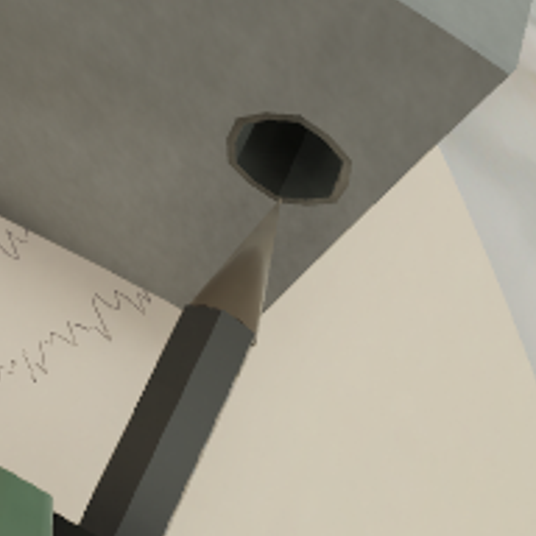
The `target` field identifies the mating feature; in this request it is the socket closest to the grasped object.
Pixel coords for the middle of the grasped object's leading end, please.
(281, 197)
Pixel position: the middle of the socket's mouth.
(287, 161)
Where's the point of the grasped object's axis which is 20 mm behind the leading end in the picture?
(195, 377)
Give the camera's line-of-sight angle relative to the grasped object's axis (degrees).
55
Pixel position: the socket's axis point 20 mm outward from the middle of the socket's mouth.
(211, 330)
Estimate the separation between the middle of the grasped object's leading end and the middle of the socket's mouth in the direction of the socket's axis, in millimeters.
3.0
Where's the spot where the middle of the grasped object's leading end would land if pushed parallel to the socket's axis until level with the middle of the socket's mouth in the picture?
(291, 175)
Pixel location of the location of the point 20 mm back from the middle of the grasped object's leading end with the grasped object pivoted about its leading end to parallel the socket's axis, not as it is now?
(203, 373)
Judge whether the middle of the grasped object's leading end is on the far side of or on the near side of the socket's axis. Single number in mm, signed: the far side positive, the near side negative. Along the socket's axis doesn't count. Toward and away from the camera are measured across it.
1.6
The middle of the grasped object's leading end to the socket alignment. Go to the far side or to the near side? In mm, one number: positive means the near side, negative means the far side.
1.6
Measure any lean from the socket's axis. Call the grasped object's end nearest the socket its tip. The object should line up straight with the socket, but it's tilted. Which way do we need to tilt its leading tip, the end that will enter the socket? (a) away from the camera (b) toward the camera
a
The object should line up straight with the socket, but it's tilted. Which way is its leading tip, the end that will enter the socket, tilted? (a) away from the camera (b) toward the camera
b
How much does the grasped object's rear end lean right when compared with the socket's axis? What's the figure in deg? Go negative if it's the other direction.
-1
